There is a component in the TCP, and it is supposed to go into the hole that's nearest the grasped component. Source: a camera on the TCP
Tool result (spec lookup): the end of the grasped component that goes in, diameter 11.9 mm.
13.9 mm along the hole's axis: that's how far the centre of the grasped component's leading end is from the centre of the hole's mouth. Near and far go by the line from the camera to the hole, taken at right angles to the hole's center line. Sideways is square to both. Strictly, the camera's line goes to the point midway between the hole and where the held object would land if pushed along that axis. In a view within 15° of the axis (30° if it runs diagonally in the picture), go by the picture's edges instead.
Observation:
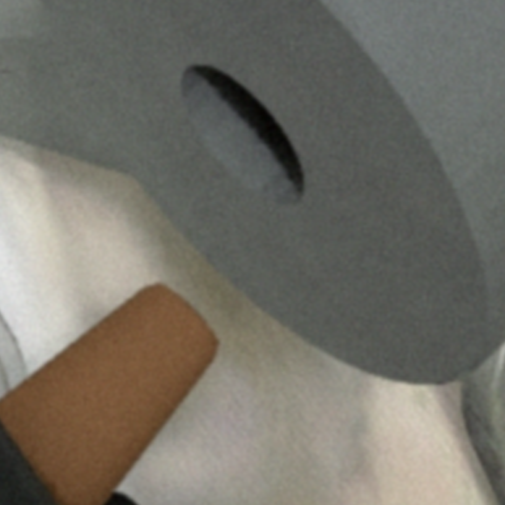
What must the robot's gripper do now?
Swing the component's tail end 4.7° up in the image and 11.6° towards the camera, pivoting on its leading end. Shift the component 8.0 mm up in the image and 2.2 mm away from the camera. Then push it straight in.
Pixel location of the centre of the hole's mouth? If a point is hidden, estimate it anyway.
[241, 135]
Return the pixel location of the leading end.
[191, 310]
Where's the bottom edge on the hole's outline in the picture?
[298, 202]
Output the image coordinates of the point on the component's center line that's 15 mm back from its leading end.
[55, 448]
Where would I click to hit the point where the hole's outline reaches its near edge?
[268, 110]
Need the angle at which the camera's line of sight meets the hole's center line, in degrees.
66.4°
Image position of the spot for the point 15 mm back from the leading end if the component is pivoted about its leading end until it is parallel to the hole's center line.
[49, 433]
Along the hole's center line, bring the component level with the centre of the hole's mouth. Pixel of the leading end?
[314, 203]
